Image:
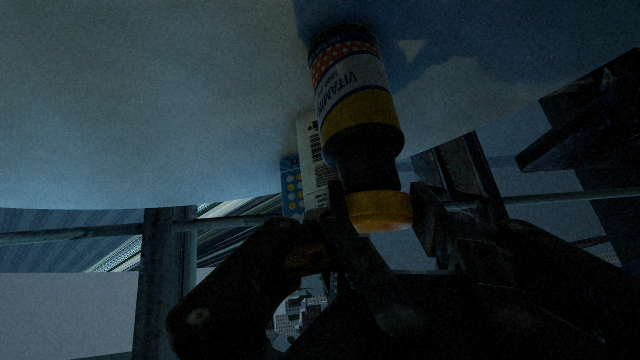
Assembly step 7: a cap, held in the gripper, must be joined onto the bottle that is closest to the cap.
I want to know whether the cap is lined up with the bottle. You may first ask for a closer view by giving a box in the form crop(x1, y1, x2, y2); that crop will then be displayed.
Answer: crop(310, 150, 430, 270)
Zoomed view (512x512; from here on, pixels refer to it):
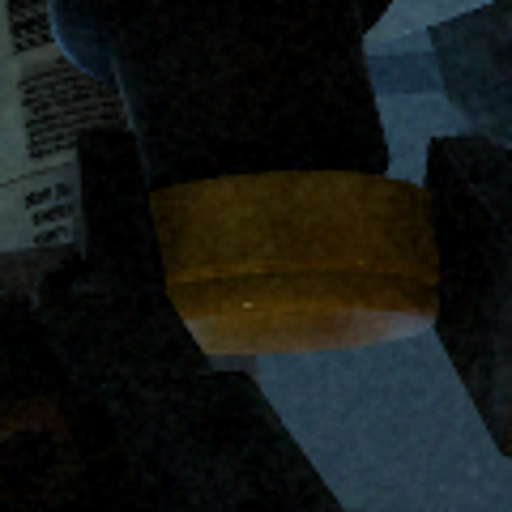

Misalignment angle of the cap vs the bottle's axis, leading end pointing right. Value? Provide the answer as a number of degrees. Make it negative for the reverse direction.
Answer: 7

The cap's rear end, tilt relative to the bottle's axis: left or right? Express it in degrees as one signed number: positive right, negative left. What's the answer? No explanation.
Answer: -7

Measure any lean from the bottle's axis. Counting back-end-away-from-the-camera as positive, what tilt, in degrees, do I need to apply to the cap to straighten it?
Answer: -6 degrees

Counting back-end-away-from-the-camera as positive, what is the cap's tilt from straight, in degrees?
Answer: 6 degrees

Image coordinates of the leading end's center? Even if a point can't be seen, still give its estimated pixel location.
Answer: (268, 213)

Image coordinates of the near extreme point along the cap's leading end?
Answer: (258, 173)

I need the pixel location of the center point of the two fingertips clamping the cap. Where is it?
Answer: (273, 205)

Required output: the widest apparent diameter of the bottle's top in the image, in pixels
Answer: 253 px

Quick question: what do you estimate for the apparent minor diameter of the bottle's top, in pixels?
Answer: 86 px

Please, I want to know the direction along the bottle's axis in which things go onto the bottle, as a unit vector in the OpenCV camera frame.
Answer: [-0.12, -0.91, 0.41]

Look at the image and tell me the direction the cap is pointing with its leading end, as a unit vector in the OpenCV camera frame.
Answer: [-0.03, -0.96, 0.29]

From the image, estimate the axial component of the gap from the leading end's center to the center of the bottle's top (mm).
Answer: 3.7 mm

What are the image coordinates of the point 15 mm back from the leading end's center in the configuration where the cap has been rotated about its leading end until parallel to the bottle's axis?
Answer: (292, 328)

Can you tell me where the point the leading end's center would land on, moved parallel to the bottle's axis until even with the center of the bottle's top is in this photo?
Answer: (263, 186)
